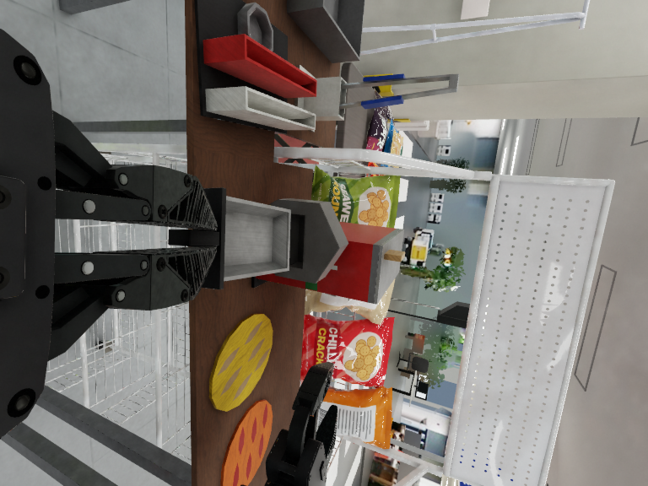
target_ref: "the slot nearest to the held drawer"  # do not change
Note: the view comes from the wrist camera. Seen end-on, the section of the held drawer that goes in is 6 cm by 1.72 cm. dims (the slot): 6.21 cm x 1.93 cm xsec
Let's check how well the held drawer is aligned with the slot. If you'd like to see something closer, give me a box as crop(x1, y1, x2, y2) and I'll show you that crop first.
crop(140, 140, 370, 370)
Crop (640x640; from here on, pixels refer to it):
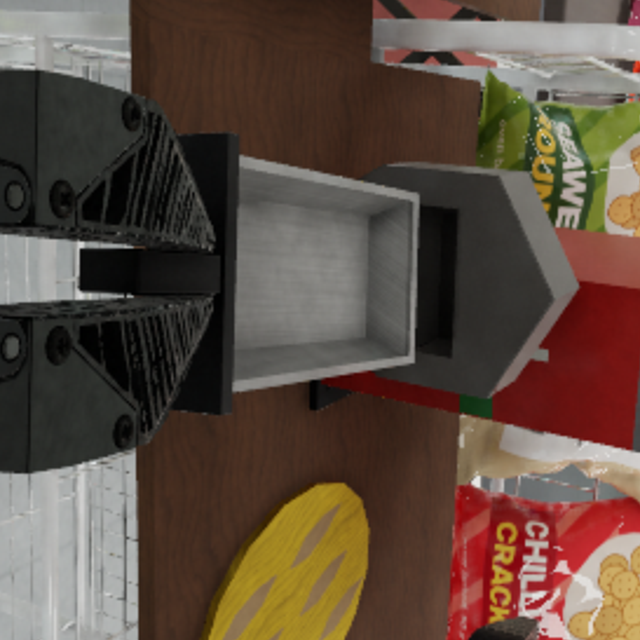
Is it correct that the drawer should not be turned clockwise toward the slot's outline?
No
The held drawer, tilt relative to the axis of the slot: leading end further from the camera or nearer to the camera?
further
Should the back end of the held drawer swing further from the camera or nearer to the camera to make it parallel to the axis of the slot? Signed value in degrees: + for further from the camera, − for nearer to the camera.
4
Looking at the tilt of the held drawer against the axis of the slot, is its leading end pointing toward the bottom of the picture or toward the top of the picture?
down
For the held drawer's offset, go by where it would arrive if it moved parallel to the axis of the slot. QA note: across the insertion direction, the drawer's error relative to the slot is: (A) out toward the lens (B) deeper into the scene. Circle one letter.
A
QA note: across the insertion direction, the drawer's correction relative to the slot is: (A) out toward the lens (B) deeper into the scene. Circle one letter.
B
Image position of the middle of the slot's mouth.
[434, 282]
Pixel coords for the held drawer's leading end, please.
[395, 277]
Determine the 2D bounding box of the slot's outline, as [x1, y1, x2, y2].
[411, 204, 458, 358]
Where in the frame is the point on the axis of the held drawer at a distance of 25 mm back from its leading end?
[357, 276]
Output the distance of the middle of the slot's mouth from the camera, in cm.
34.7 cm
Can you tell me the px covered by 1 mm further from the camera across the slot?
2.1
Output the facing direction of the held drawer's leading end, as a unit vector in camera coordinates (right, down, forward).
[0.38, 0.00, 0.92]
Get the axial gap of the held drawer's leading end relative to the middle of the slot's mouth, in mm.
44.3
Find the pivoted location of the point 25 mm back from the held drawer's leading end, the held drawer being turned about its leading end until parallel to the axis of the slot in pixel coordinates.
[356, 290]
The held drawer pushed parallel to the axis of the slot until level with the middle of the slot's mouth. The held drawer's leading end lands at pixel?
[452, 260]
